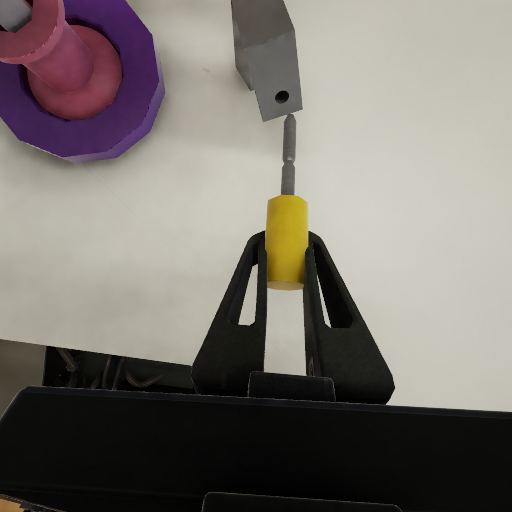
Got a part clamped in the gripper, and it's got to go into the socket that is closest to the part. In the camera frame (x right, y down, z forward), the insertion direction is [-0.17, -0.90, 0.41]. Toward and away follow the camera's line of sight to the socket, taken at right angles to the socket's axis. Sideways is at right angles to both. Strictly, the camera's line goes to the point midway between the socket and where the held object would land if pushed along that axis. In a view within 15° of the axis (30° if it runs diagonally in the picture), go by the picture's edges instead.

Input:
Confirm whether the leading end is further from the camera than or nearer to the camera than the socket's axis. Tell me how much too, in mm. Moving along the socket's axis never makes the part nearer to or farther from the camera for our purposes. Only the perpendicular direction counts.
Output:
2 mm further

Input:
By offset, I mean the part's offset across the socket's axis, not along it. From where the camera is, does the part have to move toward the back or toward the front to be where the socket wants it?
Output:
front

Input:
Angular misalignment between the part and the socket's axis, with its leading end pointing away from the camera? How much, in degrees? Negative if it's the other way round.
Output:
-2

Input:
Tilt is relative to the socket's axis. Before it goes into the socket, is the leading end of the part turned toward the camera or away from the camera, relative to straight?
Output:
toward

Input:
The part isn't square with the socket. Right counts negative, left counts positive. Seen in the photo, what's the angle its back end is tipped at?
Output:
15°
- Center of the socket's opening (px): (282, 97)
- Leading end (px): (290, 115)
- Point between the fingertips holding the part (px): (284, 241)
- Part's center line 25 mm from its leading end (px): (288, 160)
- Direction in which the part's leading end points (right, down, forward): [0.07, -0.95, 0.30]
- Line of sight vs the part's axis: 46 degrees
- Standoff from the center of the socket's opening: 12 mm
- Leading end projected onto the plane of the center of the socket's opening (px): (285, 99)
